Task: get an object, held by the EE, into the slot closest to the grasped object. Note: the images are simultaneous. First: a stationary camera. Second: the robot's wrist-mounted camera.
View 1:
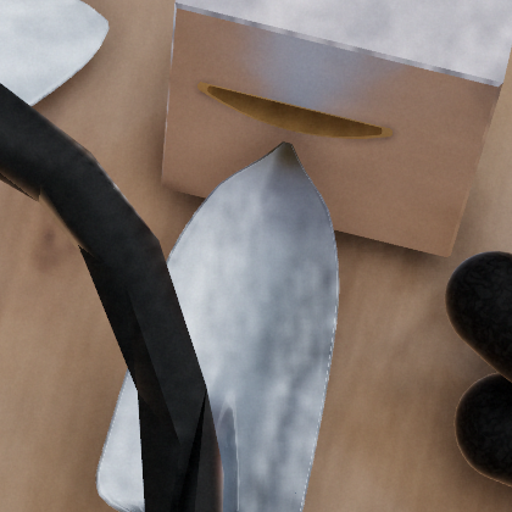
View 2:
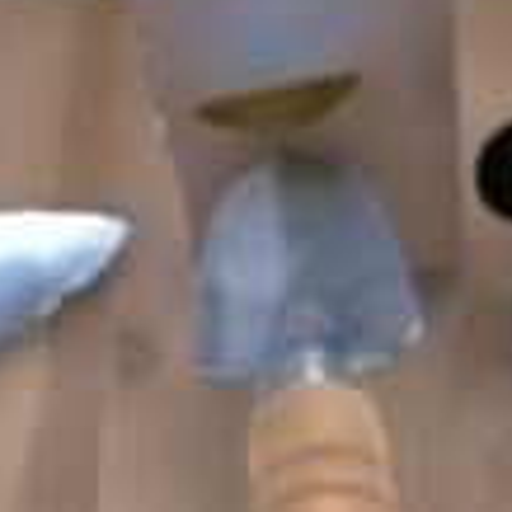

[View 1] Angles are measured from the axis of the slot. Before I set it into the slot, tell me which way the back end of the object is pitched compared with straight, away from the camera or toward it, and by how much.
Toward the camera by 5°
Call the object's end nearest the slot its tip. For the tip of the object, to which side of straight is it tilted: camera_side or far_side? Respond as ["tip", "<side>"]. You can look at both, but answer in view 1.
["tip", "far_side"]
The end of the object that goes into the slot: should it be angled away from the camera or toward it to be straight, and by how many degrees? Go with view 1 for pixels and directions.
Toward the camera, 5°
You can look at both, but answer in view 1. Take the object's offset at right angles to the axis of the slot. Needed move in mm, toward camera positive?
6.4 mm
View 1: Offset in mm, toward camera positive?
-6.4 mm
